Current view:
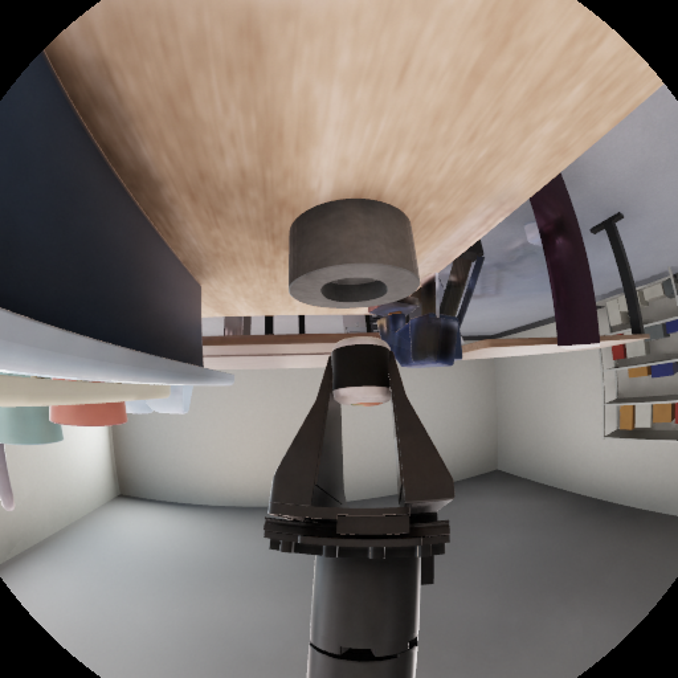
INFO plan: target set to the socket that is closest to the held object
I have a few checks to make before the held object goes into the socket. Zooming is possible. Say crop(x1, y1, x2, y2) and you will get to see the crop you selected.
crop(250, 220, 460, 430)
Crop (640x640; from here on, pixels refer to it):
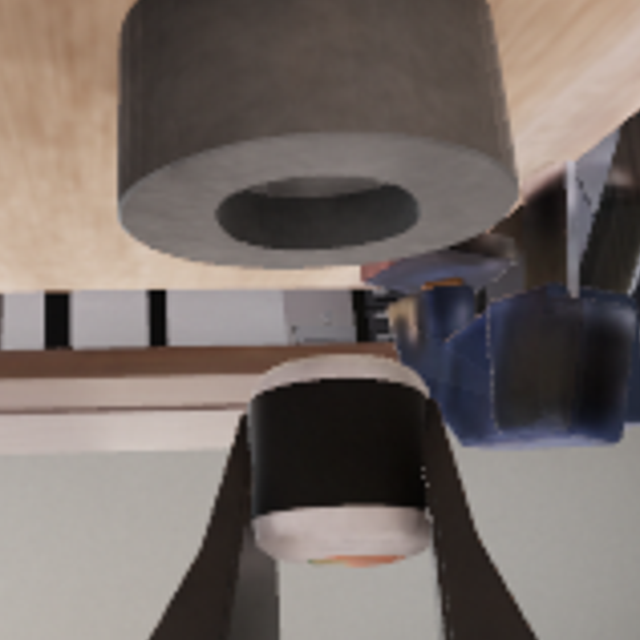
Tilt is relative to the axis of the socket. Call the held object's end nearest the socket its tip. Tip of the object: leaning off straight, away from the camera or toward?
Away
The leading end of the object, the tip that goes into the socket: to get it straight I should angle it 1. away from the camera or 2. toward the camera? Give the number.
2
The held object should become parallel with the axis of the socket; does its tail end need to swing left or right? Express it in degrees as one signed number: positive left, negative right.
-1
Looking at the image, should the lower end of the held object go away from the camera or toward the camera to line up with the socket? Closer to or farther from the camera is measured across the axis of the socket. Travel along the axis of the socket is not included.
Toward
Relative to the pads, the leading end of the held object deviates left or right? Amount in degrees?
0°
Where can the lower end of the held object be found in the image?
[340, 374]
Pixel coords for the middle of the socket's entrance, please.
[319, 217]
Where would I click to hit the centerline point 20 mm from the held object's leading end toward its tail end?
[344, 480]
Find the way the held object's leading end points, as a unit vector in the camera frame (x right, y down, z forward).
[-0.02, -0.94, 0.33]
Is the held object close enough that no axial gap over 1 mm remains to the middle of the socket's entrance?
No
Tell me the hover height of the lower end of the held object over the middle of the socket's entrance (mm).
27
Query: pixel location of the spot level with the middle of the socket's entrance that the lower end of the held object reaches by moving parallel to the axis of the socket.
[330, 235]
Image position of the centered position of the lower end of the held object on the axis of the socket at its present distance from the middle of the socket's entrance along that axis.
[328, 365]
